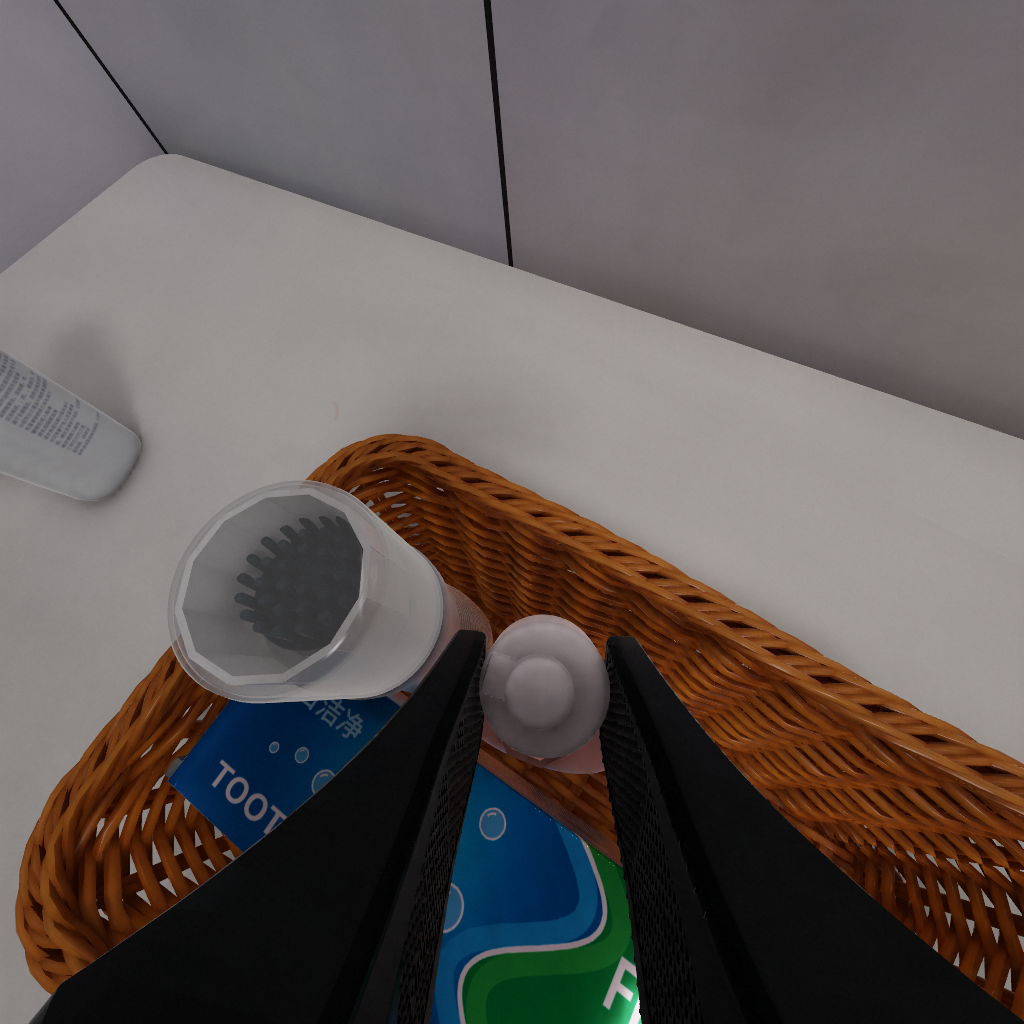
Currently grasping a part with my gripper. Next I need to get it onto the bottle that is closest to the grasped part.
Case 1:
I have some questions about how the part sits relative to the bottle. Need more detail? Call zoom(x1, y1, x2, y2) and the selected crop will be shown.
zoom(320, 520, 650, 850)
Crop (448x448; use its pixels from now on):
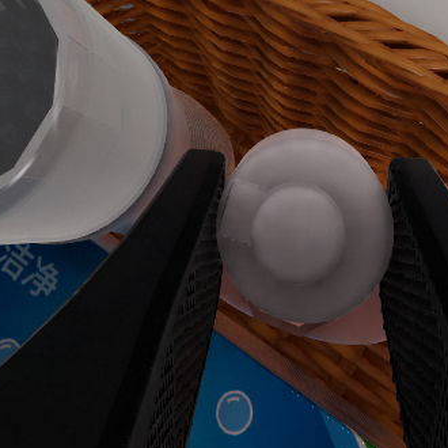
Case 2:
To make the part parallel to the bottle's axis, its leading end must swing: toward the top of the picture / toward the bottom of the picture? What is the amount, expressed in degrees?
Down, 14°
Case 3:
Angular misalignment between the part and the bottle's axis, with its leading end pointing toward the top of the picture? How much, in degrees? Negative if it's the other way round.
14
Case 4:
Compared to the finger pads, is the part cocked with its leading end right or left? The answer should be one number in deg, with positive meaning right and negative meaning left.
1
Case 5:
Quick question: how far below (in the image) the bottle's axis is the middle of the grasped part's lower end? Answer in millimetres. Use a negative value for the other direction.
-9.7
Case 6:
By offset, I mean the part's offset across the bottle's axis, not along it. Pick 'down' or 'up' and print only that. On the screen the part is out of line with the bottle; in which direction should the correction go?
down
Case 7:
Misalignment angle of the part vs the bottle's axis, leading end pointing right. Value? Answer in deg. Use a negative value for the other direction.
-1
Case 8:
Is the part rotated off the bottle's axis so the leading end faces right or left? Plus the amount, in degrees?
Left, 1°
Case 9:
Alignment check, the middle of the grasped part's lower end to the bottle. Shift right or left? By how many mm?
Left, 1.8 mm
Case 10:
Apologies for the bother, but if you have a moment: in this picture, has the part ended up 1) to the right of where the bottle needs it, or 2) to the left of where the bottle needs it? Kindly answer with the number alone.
1
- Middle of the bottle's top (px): (294, 268)
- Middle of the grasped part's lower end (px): (303, 205)
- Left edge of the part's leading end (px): (227, 206)
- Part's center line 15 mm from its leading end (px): (304, 231)
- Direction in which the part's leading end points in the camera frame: [0.07, 0.13, 0.99]
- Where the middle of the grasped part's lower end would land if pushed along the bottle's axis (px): (304, 206)
